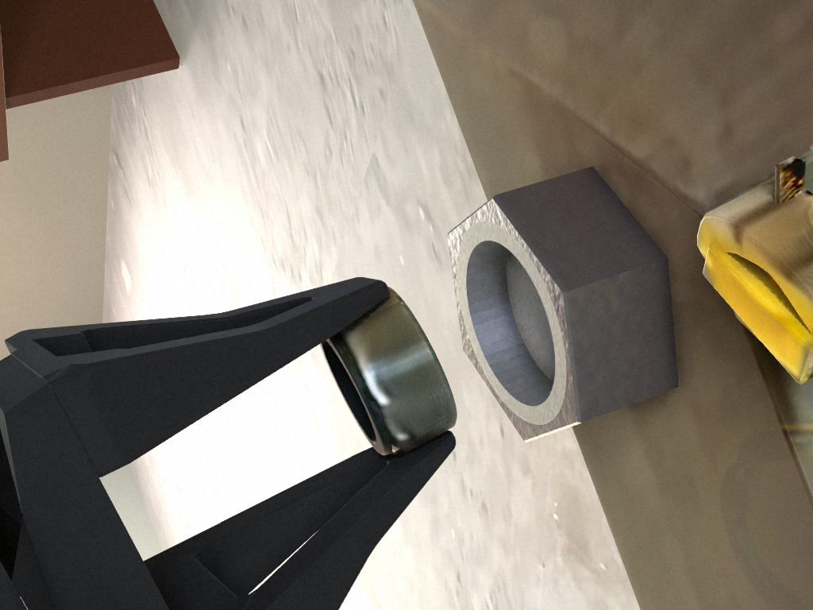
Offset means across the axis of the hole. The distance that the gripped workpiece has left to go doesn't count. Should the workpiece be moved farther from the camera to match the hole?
No
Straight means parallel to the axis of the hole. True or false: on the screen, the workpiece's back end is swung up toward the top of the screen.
False
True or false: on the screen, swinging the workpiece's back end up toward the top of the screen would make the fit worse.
False
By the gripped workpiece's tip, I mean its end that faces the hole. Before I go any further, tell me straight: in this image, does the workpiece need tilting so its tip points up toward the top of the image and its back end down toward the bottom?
No
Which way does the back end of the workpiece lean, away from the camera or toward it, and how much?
Away from the camera, 11.1 degrees.
